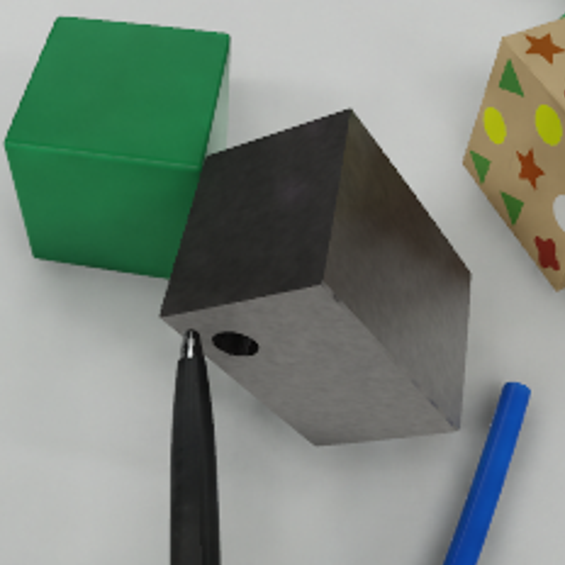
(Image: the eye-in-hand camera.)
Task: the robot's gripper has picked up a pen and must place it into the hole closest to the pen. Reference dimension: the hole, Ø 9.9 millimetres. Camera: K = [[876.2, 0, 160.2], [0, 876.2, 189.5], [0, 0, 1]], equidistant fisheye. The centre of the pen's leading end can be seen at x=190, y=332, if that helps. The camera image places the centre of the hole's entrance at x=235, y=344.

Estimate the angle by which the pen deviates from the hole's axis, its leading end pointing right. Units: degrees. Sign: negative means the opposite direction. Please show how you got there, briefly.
Leading end at x=190, y=332
30 mm back along its center line: x=193, y=472
If it were straight, that would be at x=152, y=471
The difference has a component of 40.3 px right
At about 5.54 px/mm, that's 40.3 / 5.54 = 7.3 mm
Its rear end leans asin(7.3 / 30) = 14° that way, so its leading end points left
Answer: -14
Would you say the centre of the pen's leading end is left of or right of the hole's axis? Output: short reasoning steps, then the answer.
Leading end at x=190, y=332, hole at x=235, y=344
Gap along the axis ≈ 3.4 mm
Pushed straight in, it lands at x=194, y=318
Its miss has a component of 45.8 px left
Scale that way ≈ 4.94 px/mm
Offset = 45.8 / 4.94 = 9.3 mm
Answer: Left
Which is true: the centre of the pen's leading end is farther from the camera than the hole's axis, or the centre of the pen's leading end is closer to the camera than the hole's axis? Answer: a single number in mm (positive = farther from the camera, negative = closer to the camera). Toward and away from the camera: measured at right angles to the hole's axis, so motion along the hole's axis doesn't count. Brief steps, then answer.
Leading end at x=190, y=332, hole at x=235, y=344
Gap along the axis ≈ 3.4 mm
Pushed straight in, it lands at x=194, y=318
Its miss has a component of 15.2 px closer to the camera
Scale that way ≈ 2.37 px/mm
Offset = 15.2 / 2.37 = 6.4 mm
Answer: -6.4
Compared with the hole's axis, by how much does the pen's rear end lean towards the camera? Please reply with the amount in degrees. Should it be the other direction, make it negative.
5
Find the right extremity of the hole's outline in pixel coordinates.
x=258, y=350
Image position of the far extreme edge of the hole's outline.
x=232, y=355
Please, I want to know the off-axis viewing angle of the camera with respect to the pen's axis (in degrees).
58°
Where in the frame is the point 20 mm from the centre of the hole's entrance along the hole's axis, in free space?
x=214, y=431
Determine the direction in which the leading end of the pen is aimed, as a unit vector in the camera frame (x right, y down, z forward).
[0.00, -0.75, 0.66]
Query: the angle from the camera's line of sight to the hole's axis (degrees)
62°
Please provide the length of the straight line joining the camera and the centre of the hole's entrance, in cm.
18.1 cm
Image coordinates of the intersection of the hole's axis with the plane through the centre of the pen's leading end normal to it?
x=232, y=358
